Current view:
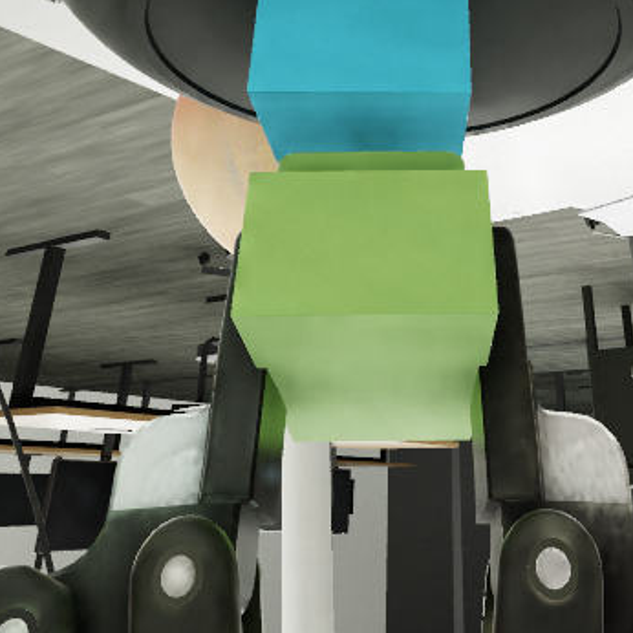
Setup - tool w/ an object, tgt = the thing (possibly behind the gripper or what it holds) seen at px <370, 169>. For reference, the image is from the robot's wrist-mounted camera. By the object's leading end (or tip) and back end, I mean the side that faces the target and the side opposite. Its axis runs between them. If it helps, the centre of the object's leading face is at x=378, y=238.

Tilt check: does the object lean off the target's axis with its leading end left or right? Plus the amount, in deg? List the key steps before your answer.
Leading end at x=378, y=238
20 mm back along its center line: x=375, y=363
If it were straight, that would be at x=374, y=368
The difference has a component of 1.1 px right
At about 6.51 px/mm, that's 1.1 / 6.51 = 0.2 mm
Its back end leans asin(0.2 / 20) = 1° that way, so its leading end points left
Answer: Left, 1°
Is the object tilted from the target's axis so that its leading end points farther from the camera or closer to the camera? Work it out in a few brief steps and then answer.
If it were straight, the object would be seen about 75° from end-on
It's seen about 66° from end-on
Its back end leans 75 - 66 = 9° closer to the camera, so its leading end points farther from the camera
Answer: Farther
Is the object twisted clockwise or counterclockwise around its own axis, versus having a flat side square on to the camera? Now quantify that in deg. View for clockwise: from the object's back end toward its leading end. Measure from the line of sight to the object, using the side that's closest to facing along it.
Counterclockwise, 3°
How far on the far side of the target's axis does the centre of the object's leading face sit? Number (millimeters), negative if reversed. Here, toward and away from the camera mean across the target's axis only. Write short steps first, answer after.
Leading end at x=378, y=238, target at x=370, y=169
Gap along the axis ≈ 12.3 mm
Pushed straight on, it lands at x=380, y=168
Its miss has a component of 1.1 px closer to the camera
Scale that way ≈ 1.94 px/mm
Offset = 1.1 / 1.94 = 0.6 mm
Answer: -0.6
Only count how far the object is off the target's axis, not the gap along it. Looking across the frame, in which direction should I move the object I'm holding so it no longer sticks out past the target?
To the left.
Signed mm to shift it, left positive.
1.8 mm
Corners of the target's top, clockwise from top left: x=244, y=91, x=472, y=92, x=455, y=222, x=301, y=221
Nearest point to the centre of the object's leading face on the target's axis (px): x=367, y=239
